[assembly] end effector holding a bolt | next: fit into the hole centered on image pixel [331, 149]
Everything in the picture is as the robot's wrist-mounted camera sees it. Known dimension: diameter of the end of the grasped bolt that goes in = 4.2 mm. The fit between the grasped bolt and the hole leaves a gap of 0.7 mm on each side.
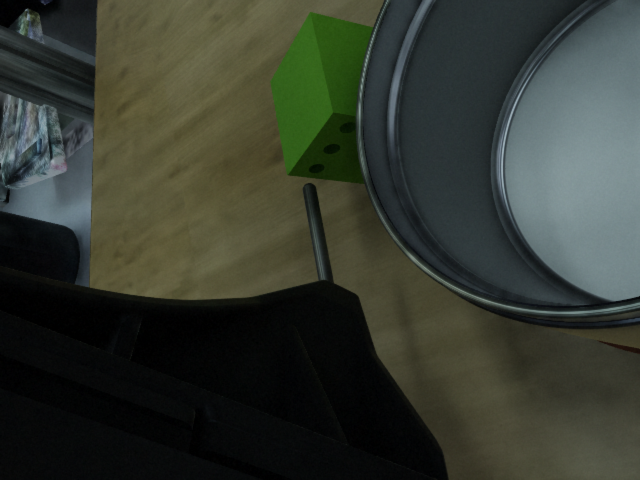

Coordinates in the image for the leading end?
[308, 185]
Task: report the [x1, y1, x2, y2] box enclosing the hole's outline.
[323, 143, 340, 154]
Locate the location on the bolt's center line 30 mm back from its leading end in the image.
[324, 273]
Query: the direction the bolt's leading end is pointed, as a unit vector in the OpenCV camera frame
[-0.16, -0.89, 0.43]
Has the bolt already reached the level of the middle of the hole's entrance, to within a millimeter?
No
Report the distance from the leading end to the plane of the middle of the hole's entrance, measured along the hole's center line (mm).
14 mm
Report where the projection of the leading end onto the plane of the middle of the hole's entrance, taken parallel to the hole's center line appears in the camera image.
[301, 148]
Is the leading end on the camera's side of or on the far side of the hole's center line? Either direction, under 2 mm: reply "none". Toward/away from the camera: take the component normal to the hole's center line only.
Camera's side
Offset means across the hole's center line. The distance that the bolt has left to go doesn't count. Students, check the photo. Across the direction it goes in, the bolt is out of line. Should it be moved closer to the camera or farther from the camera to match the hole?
Farther
